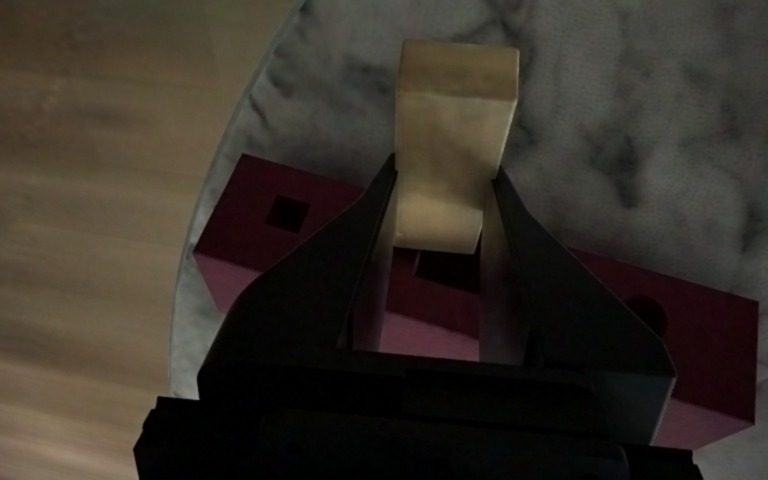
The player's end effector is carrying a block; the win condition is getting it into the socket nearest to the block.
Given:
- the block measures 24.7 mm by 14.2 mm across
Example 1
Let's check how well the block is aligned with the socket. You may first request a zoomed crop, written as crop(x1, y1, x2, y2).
crop(210, 0, 590, 380)
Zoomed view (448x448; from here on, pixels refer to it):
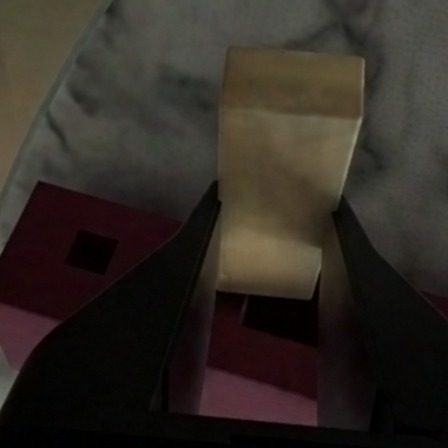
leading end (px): x=266, y=272
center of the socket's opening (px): x=294, y=311
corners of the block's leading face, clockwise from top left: x=221, y=244, x=314, y=253, x=311, y=301, x=216, y=292
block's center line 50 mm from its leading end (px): x=281, y=163
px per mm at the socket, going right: 3.8
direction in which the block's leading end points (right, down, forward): [0.01, 0.43, 0.90]
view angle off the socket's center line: 27.6 degrees
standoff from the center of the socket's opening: 5 mm
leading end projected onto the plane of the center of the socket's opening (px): x=263, y=281
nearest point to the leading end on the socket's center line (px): x=297, y=303
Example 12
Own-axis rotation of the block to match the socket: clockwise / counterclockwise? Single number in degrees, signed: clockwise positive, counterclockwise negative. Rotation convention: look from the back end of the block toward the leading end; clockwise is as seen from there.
10.7
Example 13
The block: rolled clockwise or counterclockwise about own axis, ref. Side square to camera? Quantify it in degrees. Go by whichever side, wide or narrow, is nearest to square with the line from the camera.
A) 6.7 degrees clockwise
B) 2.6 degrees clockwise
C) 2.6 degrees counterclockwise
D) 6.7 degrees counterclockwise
C
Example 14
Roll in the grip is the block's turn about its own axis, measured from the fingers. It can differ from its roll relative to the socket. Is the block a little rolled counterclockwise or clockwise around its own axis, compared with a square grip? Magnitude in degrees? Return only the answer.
clockwise, 0.7 degrees
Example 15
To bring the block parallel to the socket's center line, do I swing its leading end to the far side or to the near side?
near side
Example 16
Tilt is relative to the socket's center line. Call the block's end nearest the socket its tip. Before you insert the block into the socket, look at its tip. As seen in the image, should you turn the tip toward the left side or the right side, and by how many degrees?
The left side, 2.4 degrees
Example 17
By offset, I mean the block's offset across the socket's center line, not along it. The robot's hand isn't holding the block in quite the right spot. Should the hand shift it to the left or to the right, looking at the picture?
It should shift it to the right.
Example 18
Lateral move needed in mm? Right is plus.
10 mm
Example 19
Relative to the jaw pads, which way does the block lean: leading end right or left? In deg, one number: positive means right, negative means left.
-0.1
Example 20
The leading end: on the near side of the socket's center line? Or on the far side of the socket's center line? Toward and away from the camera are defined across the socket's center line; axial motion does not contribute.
far side
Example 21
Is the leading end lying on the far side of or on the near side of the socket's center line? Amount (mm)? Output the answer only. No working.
far side, 6 mm
